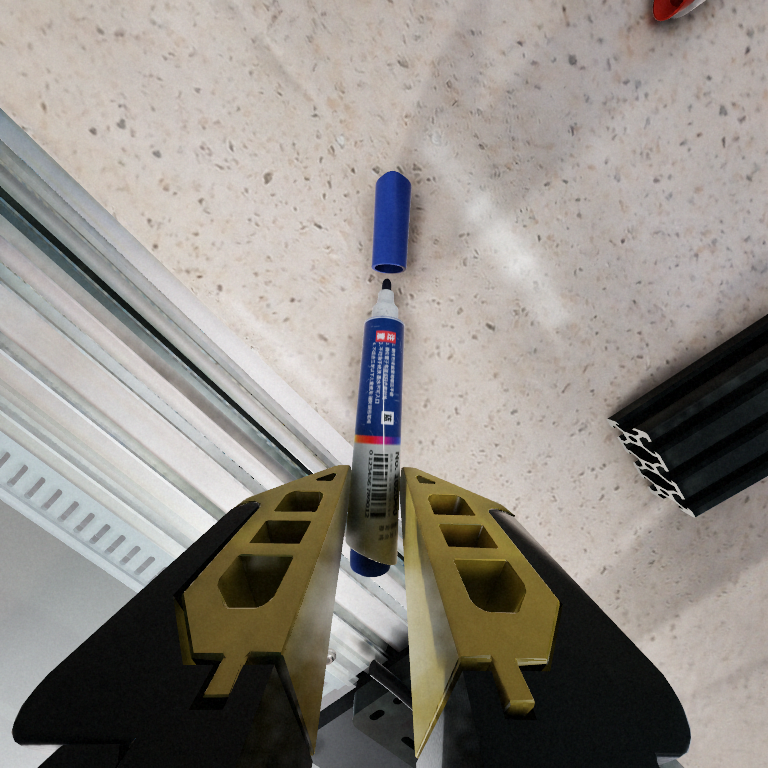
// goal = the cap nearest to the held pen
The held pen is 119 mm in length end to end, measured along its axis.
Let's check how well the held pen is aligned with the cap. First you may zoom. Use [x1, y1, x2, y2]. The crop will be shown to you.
[340, 230, 440, 330]
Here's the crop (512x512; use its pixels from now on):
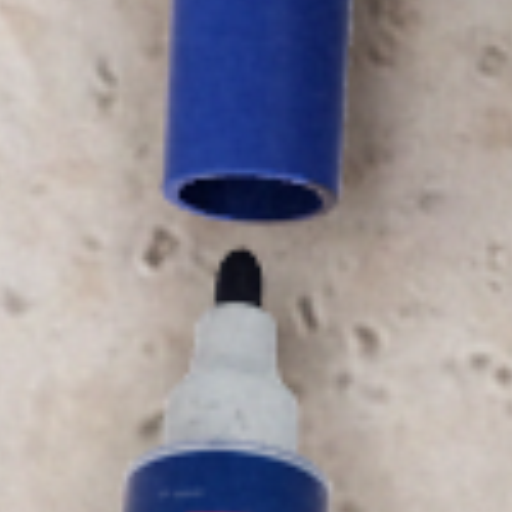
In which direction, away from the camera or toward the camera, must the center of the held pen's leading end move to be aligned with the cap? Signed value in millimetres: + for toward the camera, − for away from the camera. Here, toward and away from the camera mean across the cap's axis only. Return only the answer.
6.4
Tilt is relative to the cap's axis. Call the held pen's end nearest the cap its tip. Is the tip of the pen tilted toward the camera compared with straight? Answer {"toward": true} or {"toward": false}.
{"toward": false}
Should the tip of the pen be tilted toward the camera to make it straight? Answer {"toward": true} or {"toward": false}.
{"toward": true}
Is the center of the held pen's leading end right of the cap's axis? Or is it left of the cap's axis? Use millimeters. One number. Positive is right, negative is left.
-0.6
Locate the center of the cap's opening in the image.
(250, 199)
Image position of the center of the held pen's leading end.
(241, 251)
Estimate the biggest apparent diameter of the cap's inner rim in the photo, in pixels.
143 px
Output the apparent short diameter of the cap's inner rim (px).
43 px
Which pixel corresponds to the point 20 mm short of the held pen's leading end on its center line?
(229, 449)
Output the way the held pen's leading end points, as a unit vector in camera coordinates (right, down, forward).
[0.05, -0.98, 0.20]
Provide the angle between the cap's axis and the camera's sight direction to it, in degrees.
74.4°
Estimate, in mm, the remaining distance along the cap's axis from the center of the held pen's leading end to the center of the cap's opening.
2.7 mm
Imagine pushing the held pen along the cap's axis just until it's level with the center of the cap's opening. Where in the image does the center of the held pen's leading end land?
(242, 220)
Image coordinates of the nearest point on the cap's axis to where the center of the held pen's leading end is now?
(248, 232)
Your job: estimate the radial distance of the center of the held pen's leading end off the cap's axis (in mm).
6.5 mm
